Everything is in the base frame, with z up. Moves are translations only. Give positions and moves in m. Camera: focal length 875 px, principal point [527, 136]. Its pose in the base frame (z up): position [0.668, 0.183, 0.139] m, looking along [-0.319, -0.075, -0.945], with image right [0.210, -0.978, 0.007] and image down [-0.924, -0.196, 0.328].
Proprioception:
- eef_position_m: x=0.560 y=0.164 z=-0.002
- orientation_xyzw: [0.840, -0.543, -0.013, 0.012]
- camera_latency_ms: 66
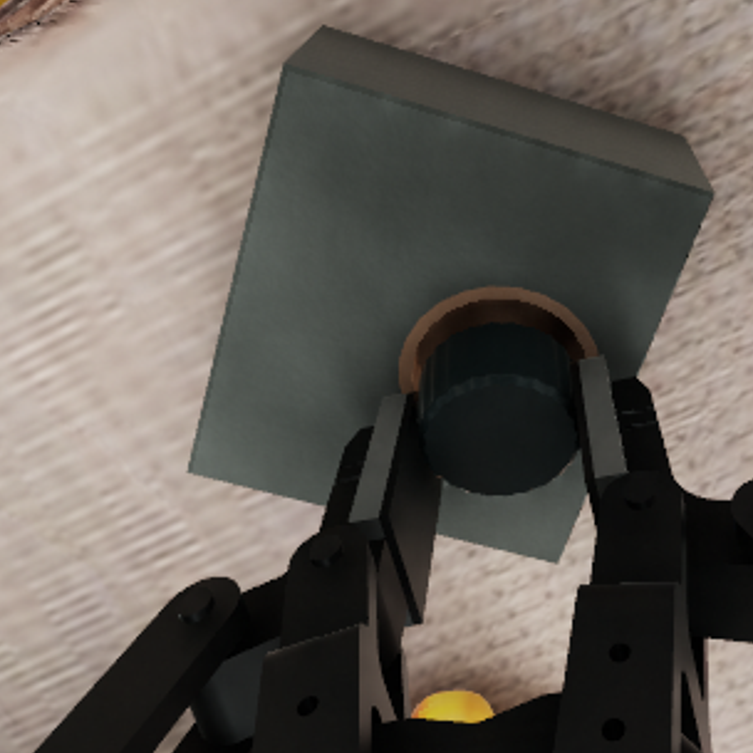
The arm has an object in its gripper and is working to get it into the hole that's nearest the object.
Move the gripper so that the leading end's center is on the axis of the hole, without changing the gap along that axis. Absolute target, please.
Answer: x=0.560 y=0.164 z=-0.002
